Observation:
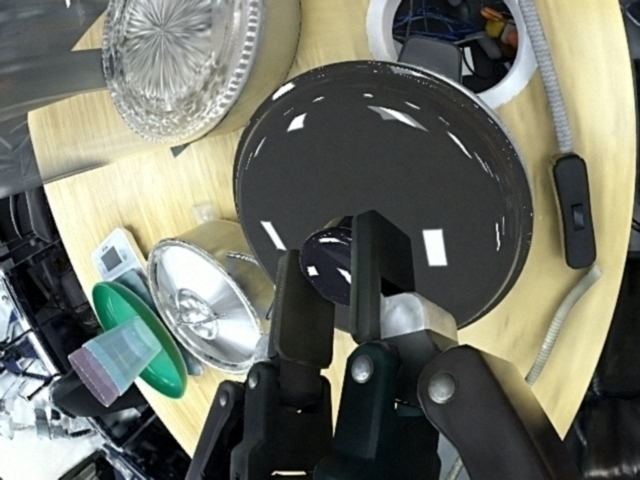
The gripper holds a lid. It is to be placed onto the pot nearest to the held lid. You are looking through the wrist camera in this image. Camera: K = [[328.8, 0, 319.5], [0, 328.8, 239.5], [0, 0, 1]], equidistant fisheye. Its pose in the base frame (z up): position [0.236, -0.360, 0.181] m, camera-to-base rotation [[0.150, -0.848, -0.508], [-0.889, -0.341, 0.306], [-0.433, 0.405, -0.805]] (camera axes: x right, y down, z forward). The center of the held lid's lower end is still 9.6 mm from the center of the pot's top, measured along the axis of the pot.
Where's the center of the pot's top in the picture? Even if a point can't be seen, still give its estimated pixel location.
(377, 219)

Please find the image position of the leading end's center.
(367, 227)

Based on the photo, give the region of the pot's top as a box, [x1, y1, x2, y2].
[251, 60, 535, 339]

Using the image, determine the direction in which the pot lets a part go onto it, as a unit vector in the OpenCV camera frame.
[0.43, -0.41, 0.81]

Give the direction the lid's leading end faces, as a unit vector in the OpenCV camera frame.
[0.40, -0.53, 0.74]

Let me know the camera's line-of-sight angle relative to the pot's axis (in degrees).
27

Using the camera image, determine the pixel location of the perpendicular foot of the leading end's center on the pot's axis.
(369, 228)

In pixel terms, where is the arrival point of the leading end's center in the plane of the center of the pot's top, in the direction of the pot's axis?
(374, 218)

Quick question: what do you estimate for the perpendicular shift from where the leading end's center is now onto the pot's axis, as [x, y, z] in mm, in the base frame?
[0.0, -1.0, 0.0]

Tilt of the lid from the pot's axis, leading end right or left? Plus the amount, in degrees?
1° left

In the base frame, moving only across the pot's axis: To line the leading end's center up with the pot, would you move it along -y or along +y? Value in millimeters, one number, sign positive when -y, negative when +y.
1

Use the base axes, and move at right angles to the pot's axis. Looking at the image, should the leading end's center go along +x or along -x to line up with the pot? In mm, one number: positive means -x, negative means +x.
0

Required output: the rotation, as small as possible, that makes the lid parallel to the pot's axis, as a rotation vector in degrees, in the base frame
[-3, 8, 0]

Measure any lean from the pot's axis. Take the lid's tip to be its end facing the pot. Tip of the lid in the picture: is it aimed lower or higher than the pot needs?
higher

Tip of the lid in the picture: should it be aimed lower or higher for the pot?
lower

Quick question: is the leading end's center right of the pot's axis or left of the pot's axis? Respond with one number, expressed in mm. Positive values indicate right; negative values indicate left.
-1
